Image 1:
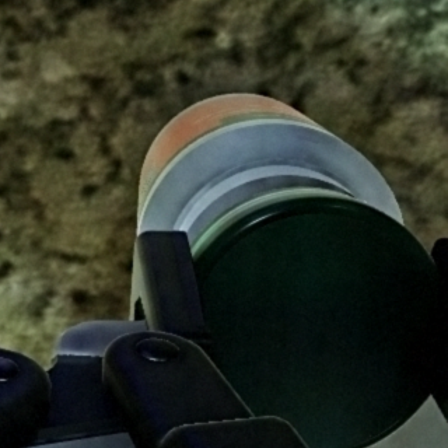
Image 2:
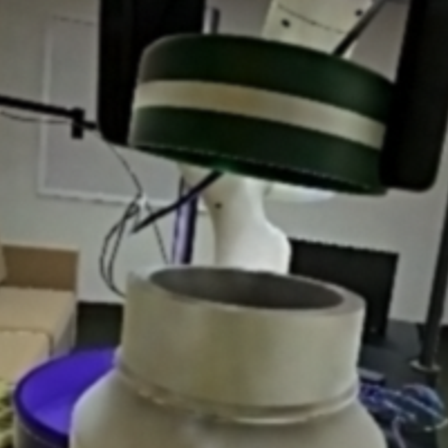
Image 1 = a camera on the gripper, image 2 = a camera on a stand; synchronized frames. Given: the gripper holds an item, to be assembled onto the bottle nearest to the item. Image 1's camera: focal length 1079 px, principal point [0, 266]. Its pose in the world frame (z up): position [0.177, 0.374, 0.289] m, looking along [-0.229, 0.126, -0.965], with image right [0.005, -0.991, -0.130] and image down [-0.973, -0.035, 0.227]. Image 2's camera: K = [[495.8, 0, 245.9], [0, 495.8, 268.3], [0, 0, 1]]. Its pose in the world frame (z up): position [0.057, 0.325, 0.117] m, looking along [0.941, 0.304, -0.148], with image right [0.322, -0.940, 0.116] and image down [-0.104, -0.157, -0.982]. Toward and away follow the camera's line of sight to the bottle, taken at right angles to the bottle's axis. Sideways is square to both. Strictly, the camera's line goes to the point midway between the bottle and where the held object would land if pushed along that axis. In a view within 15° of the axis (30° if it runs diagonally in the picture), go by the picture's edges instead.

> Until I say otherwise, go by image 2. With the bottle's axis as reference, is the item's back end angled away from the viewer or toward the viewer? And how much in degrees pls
1° away
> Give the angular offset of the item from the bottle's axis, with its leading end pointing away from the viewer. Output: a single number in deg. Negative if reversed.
-1
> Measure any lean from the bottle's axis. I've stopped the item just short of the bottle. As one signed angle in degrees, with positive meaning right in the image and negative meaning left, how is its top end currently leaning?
4°
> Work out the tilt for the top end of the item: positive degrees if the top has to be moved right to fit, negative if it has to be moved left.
-4°
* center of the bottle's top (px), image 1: [283, 282]
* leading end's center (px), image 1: [294, 312]
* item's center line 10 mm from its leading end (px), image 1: [308, 327]
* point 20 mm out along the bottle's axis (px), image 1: [299, 314]
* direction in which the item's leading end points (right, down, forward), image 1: [0.07, -0.19, 0.98]
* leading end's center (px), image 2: [257, 172]
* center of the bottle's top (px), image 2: [246, 285]
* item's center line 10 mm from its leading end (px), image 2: [269, 106]
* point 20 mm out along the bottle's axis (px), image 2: [261, 158]
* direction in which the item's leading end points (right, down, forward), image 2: [-0.19, 0.97, 0.13]
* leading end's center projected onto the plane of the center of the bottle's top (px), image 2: [244, 285]
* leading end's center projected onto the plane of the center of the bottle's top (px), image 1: [281, 284]
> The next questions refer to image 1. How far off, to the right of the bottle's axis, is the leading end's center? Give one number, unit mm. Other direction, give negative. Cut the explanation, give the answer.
-0.4
